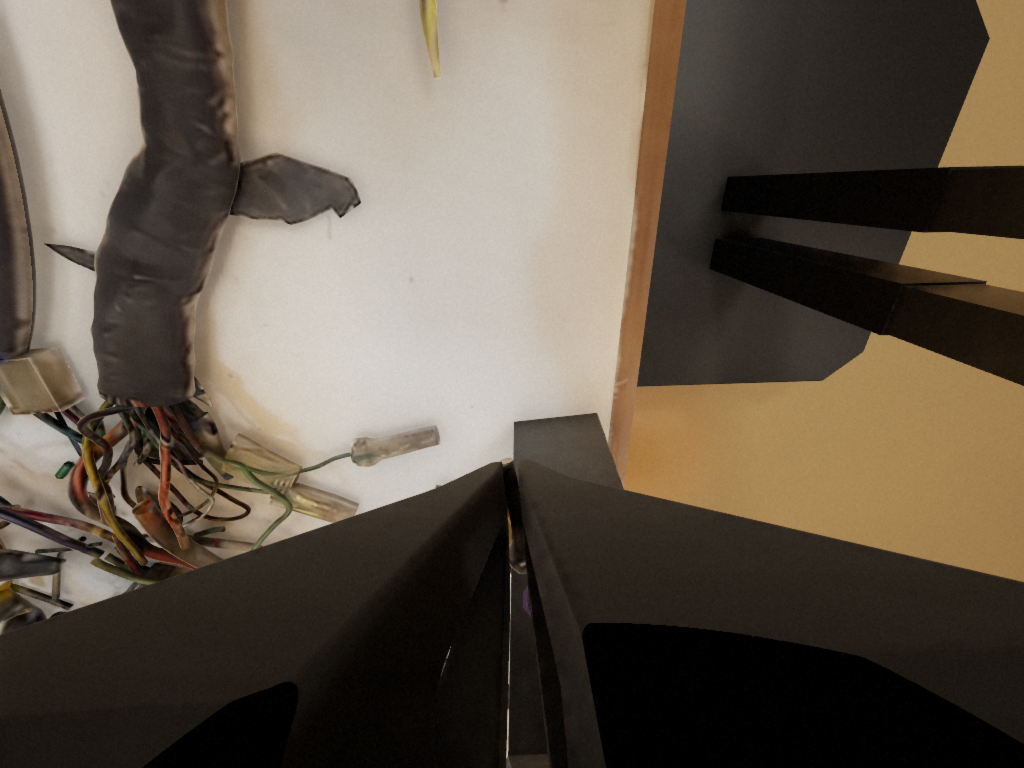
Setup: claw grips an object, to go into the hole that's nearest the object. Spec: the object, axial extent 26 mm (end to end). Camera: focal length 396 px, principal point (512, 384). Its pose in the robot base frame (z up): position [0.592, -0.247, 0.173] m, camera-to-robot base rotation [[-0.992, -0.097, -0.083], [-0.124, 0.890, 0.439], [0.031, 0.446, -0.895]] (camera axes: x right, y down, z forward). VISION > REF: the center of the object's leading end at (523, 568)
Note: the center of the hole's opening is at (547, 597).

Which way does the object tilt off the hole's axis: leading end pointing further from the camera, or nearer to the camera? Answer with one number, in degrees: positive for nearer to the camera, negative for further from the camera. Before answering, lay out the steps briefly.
Leading end at (523, 568)
20 mm back along its center line: (509, 488)
If it were straight, that would be at (512, 502)
The difference has a component of 16.8 px further from the camera
At about 3.29 px/mm, that's 16.8 / 3.29 = 5.1 mm
Its tail end leans asin(5.1 / 20) = 15° that way, so its leading end points nearer to the camera
=> 15
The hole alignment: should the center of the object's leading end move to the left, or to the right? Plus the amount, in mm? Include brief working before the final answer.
Leading end at (523, 568), hole at (547, 597)
Gap along the axis ≈ 12.0 mm
Pushed straight in, it lands at (529, 602)
Its miss has a component of 17.9 px to the left
Scale that way ≈ 4.15 px/mm
Offset = 17.9 / 4.15 = 4.3 mm
=> Right, 4.3 mm
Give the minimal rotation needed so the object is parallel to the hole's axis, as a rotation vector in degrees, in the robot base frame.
[-14, -4, -2]
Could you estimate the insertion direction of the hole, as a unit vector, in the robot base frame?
[-0.26, 0.97, 0.00]
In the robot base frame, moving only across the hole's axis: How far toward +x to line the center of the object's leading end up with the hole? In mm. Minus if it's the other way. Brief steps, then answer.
Move to the right ≈ 4.3 mm, along [-0.97, -0.26, -0.06]
Move further from the camera ≈ 0.4 mm, along [0.06, 0.02, -1.00]
x: 4.3 × -0.97 + 0.4 × 0.06 = -4.1 mm
=> -4.1
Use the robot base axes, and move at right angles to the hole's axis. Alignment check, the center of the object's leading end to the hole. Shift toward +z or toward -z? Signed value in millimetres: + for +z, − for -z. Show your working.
Move to the right ≈ 4.3 mm, along [-0.97, -0.26, -0.06]
Move further from the camera ≈ 0.4 mm, along [0.06, 0.02, -1.00]
z: 4.3 × -0.06 + 0.4 × -1.0 = -0.7 mm
=> -0.7
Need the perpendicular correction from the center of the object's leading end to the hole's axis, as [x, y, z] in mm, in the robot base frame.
[-4.1, -1.1, -0.6]
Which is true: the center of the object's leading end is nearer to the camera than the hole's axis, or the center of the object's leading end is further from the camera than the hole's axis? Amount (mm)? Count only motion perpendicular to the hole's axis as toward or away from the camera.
Nearer, 0.4 mm
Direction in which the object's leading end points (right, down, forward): [0.17, 0.96, 0.20]
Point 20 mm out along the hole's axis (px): (538, 539)
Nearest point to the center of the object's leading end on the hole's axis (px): (542, 564)
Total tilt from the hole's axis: 15°
